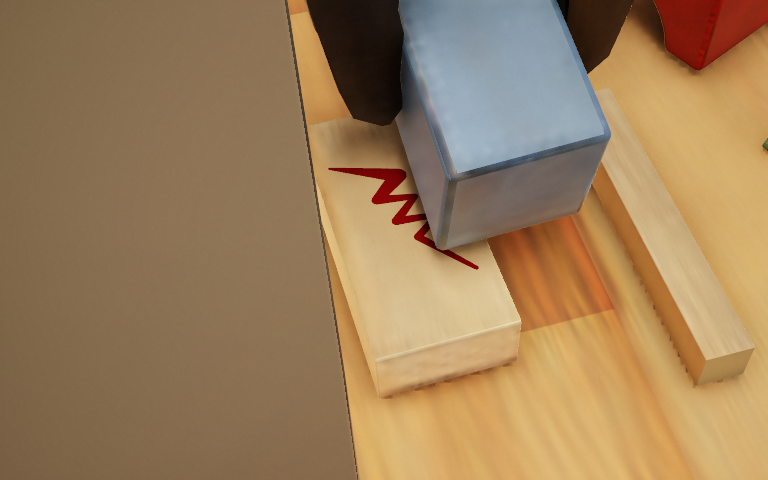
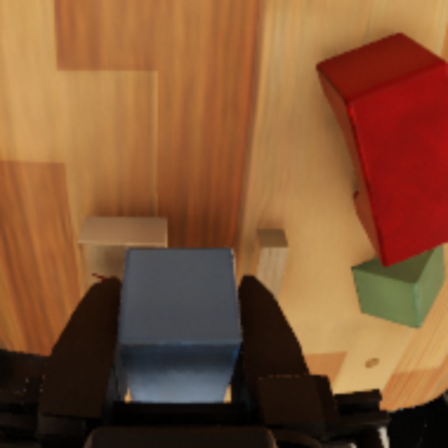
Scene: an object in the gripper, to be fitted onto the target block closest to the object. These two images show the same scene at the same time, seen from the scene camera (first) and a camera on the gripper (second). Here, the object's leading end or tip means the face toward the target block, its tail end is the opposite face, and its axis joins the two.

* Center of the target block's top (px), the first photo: (402, 216)
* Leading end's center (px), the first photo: (463, 102)
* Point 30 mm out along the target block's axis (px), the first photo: (398, 113)
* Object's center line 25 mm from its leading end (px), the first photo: (477, 33)
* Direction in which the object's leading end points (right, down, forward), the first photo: [-0.04, 0.37, 0.93]
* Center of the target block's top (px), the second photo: (127, 308)
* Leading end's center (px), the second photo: (177, 300)
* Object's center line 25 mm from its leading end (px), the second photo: (177, 373)
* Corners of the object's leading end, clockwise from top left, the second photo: (122, 244), (233, 245), (217, 339), (136, 339)
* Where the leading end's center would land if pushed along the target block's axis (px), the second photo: (177, 277)
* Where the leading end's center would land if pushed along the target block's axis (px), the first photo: (461, 137)
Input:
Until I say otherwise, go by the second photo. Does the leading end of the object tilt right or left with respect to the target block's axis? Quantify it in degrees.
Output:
Left, 1°
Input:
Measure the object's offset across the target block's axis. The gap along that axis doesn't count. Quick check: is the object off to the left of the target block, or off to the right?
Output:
It's off to the right.
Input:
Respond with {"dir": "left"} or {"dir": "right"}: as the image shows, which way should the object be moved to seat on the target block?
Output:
{"dir": "left"}
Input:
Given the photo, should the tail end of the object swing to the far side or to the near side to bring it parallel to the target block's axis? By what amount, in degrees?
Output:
Near side, 14°
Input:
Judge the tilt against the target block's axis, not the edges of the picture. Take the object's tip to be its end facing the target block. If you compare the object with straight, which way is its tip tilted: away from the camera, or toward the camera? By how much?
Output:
Toward the camera, 14 degrees
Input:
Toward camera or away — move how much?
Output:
17.2 mm away from the camera.
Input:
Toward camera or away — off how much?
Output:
17.2 mm toward the camera.
